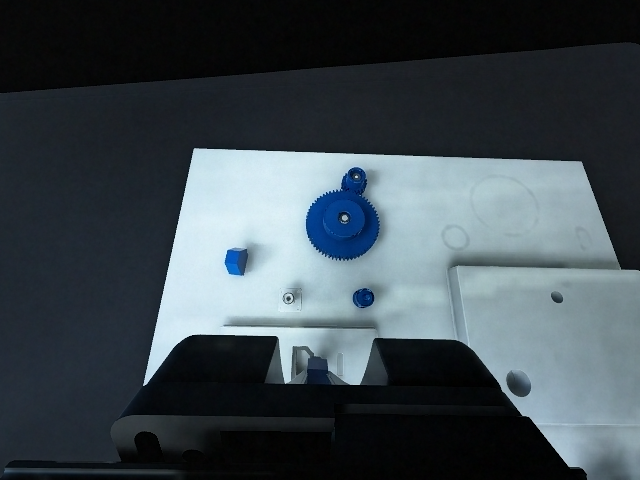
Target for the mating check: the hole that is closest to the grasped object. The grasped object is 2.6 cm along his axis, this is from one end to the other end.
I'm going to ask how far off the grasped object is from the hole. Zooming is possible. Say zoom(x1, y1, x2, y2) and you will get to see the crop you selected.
zoom(270, 310, 370, 410)
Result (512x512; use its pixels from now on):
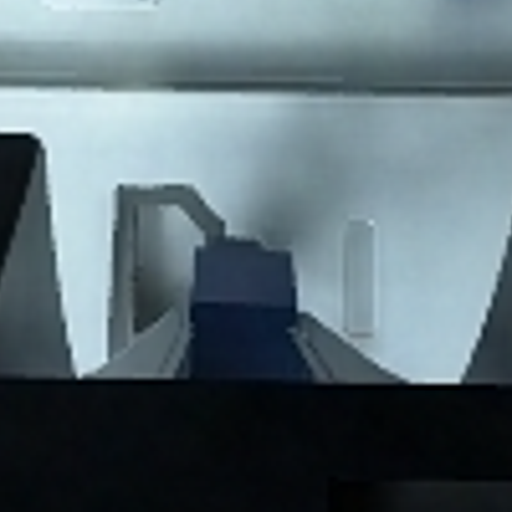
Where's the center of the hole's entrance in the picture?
(165, 278)
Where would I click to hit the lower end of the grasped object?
(238, 303)
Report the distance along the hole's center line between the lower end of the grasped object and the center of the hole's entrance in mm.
Can't tell exactly from nearly end-on: probably 4 to 24 mm. A side view would settle it.
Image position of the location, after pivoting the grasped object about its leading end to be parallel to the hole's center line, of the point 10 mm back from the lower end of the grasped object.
(239, 321)
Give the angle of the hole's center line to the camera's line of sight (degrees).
10
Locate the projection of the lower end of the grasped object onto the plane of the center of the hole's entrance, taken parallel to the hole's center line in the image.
(237, 290)
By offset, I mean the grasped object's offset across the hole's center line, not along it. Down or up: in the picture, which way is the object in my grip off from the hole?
down
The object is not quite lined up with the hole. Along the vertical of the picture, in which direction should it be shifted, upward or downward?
Upward
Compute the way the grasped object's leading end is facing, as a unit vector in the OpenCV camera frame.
[-0.02, 0.12, 0.99]
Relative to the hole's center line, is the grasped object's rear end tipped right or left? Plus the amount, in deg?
0°
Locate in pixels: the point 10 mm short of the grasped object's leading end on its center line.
(238, 337)
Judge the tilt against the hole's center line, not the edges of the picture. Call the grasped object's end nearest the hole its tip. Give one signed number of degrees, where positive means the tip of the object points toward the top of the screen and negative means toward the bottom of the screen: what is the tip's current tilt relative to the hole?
10
